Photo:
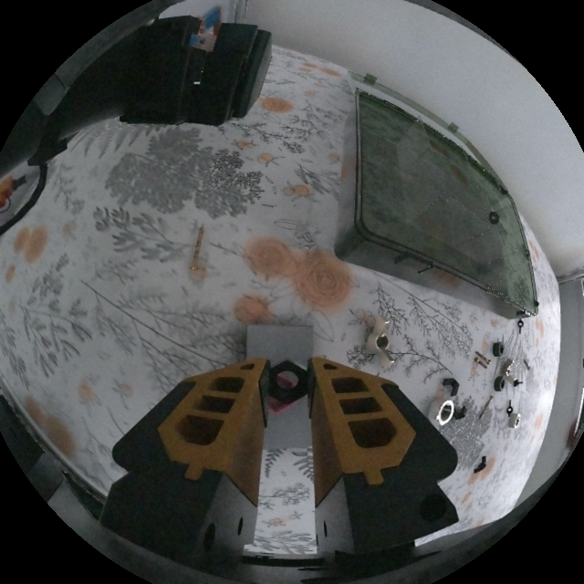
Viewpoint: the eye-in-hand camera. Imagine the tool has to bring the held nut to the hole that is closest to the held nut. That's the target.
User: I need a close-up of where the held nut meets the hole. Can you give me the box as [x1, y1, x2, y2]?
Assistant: [210, 300, 340, 430]
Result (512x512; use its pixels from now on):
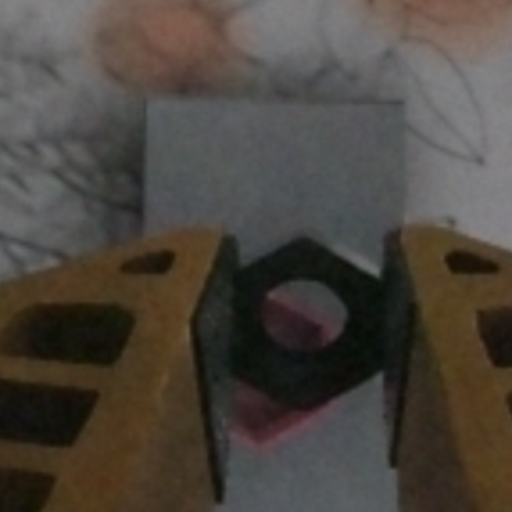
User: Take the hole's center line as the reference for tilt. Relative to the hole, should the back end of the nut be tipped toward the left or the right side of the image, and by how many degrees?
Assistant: Toward the right side, 12 degrees
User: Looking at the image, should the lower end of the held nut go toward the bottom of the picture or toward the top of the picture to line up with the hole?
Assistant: Down
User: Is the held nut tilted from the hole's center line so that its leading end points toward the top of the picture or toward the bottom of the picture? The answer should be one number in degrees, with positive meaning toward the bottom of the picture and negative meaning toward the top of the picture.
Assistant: -3
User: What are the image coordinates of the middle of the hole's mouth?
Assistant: (259, 370)
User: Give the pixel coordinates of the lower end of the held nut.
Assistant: (304, 307)
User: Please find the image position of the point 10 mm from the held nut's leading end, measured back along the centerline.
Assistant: (302, 327)
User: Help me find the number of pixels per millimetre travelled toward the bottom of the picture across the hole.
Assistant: 6.1
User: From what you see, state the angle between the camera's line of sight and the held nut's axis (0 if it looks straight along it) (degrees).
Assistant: 12°
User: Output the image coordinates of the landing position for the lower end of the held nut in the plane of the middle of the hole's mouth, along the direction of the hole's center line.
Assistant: (264, 273)
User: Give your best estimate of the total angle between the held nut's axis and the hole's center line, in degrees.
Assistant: 12°
